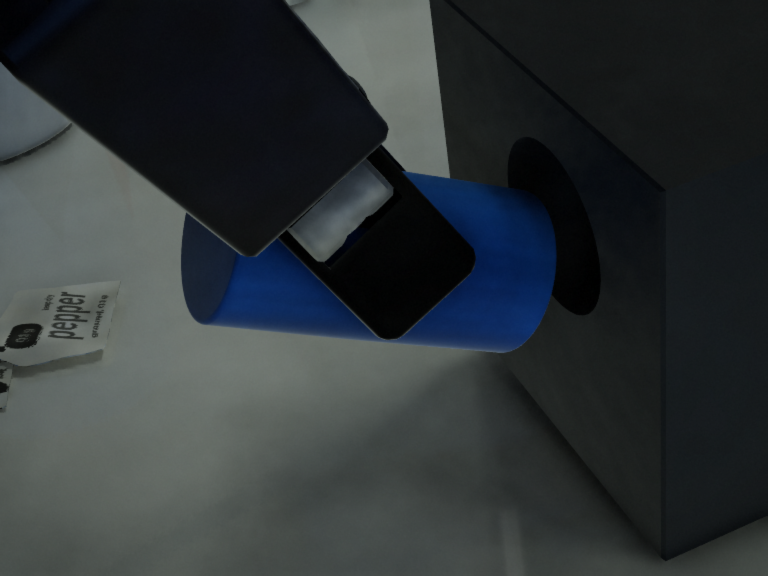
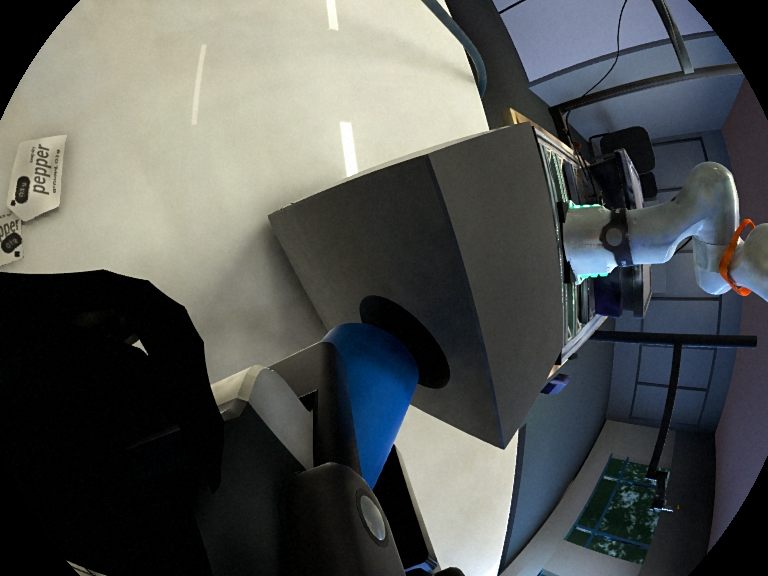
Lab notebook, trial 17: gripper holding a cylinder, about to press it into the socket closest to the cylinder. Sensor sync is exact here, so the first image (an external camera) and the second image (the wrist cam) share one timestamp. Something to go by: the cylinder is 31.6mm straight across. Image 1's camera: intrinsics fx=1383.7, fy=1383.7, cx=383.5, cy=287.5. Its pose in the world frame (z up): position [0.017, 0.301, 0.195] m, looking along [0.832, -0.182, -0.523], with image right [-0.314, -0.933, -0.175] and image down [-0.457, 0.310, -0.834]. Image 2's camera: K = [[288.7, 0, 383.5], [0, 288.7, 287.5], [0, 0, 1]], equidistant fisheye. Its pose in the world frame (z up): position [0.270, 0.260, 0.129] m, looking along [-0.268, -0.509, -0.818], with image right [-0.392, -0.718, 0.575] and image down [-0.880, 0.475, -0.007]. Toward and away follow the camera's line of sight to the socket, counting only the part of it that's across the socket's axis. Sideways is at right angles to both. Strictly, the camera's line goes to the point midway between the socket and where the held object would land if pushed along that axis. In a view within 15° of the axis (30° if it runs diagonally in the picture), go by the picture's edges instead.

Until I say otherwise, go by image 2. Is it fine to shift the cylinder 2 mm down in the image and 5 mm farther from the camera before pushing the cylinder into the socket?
Not yet. That move goes the wrong way. Swing the cylinder's back end 13° up in the image and 25° farther from the camera, pivoting on its leading end. Move the cylinder 2 mm down in the image and 5 mm closer to the camera. Then slide it straight in.
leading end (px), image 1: [512, 271]
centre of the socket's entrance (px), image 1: [551, 227]
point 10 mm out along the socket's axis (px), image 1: [504, 244]
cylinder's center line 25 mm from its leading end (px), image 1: [394, 256]
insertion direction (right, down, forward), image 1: [0.91, -0.34, 0.24]
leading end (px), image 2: [369, 363]
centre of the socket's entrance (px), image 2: [401, 345]
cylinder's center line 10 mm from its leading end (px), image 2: [355, 386]
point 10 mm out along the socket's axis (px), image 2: [377, 366]
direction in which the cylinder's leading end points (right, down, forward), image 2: [0.35, -0.45, 0.82]
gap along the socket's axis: 10 mm
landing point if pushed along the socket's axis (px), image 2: [391, 344]
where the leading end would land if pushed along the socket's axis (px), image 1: [557, 254]
